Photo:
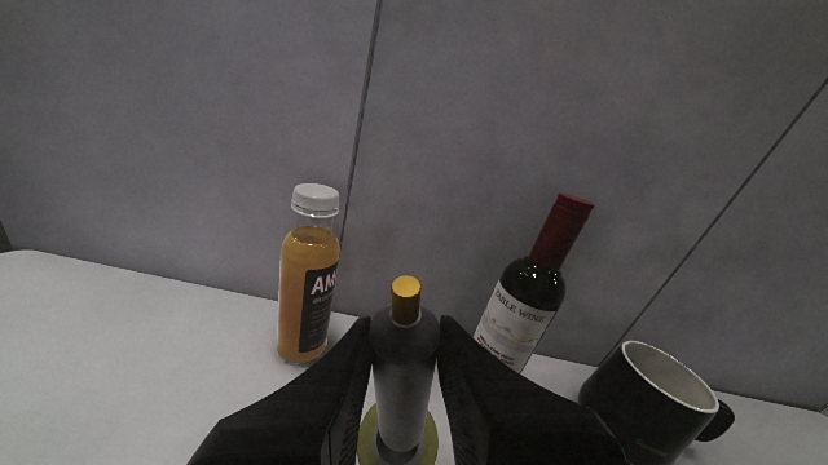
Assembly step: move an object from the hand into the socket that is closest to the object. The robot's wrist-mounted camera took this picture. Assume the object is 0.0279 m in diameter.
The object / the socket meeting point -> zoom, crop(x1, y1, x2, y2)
crop(330, 305, 490, 465)
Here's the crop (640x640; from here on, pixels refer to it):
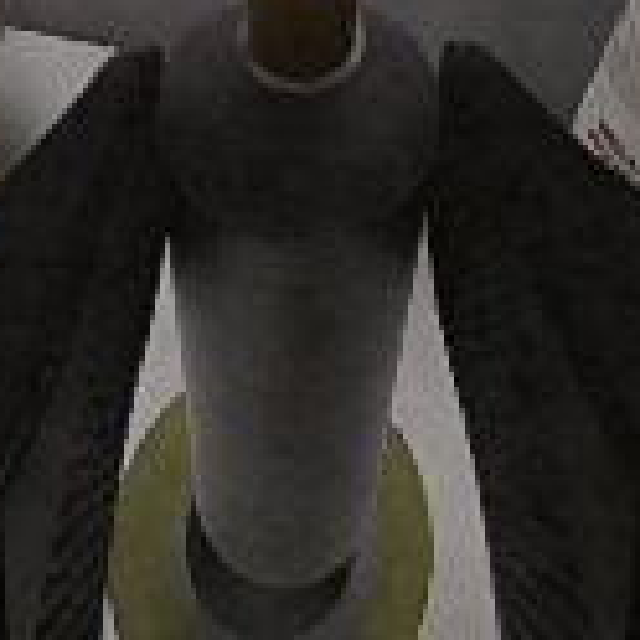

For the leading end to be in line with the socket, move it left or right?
left

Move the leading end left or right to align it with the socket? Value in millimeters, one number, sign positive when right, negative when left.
-2.0

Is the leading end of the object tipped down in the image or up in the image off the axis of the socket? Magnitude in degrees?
down, 1°

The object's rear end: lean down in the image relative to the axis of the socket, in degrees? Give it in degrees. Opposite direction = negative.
-1

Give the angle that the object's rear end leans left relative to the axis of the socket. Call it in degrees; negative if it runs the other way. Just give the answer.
1

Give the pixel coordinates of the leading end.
[286, 476]

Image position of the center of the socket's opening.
[271, 532]

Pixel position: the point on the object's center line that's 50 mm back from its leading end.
[291, 327]

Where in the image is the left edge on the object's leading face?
[195, 475]

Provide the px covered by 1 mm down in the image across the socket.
7.3

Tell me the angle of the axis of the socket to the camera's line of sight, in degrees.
14°

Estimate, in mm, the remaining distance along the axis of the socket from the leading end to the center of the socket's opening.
Can't tell exactly from nearly end-on: roughly 23 to 47 mm. A side view would settle it.

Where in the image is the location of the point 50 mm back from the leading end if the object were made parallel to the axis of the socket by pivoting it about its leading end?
[296, 337]

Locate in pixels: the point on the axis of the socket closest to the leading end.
[273, 478]

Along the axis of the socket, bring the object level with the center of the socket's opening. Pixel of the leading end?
[283, 530]
